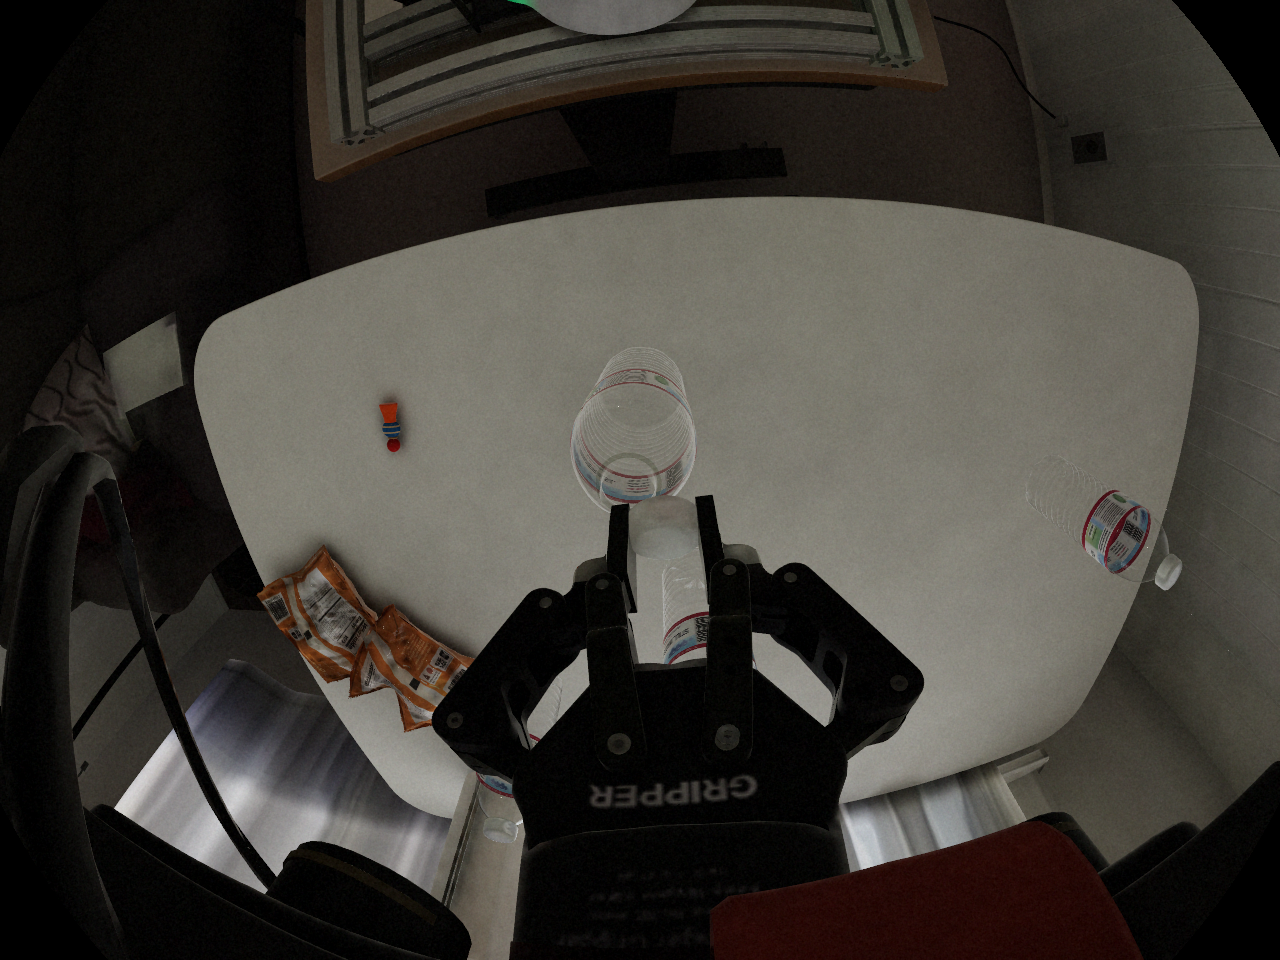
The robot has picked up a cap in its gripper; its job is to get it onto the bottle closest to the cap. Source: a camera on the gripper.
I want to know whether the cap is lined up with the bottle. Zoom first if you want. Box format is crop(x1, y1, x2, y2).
crop(560, 410, 750, 600)
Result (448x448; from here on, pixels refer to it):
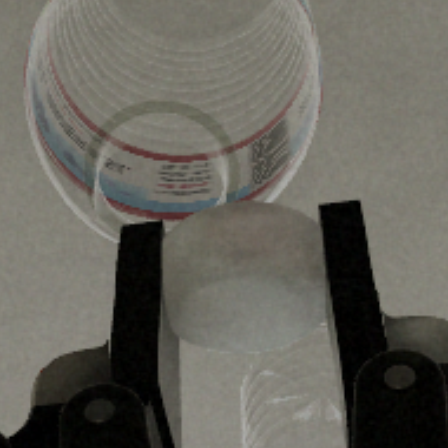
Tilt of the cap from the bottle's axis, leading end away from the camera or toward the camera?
toward
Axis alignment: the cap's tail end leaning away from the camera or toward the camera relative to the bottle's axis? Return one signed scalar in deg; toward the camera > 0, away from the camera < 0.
-26
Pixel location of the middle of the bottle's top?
x=159, y=199
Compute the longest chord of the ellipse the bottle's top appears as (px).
133 px
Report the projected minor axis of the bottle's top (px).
119 px
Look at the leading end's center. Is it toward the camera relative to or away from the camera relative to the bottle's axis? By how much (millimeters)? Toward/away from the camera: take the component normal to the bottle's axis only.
away, 6 mm
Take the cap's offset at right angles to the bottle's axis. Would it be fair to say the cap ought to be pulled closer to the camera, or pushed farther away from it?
pulled
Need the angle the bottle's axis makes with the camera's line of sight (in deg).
25 degrees
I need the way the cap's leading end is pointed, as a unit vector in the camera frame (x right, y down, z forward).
[-0.04, -0.76, 0.65]
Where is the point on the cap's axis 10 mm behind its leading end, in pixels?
x=247, y=304
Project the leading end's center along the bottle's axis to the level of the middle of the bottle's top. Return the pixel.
x=241, y=231
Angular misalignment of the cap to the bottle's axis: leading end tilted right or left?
left
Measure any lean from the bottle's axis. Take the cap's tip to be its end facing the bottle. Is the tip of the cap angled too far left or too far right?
Too far left
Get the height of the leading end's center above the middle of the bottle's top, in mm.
8 mm
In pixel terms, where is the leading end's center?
x=243, y=253
